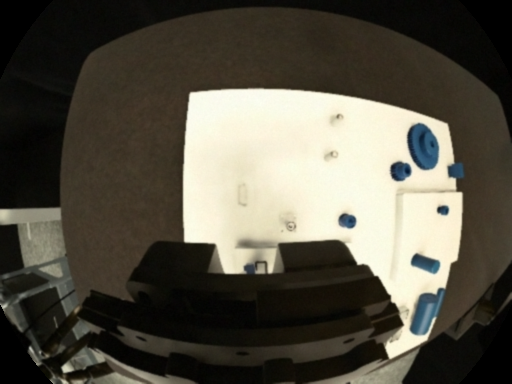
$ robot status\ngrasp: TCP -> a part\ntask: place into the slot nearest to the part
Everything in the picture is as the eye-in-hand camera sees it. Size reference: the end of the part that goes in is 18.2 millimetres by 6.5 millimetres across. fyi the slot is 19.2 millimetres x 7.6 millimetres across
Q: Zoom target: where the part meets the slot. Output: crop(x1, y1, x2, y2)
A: crop(190, 210, 290, 310)
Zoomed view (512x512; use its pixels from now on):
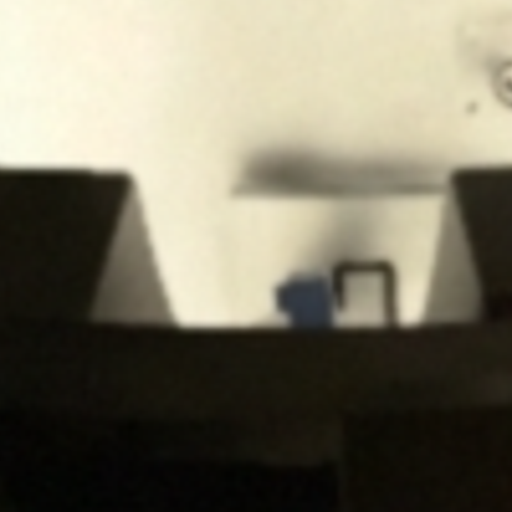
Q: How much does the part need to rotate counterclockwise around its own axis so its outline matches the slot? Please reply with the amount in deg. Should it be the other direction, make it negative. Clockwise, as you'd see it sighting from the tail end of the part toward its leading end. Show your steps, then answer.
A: Across its leading end, its midline runs from [295, 321] to [331, 315]
Matched to the slot, that would run from [294, 318] to [331, 318]
So it's rolled about 9° counterclockwise
Answer: -9
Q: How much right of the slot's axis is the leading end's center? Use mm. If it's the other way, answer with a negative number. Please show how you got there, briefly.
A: Leading end at [313, 318], slot at [364, 321]
Gap along the axis ≈ 3.9 mm
Pushed straight in, it lands at [313, 310]
Its miss has a component of 51.0 px left
Scale that way ≈ 5.5 px/mm
Offset = 51.0 / 5.5 = 9.3 mm
Answer: -9.3
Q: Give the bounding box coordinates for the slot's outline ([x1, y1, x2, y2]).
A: [343, 272, 385, 367]
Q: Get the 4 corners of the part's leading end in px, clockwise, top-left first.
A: [285, 274], [322, 268], [339, 361], [304, 366]
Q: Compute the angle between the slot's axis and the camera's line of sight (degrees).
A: 22
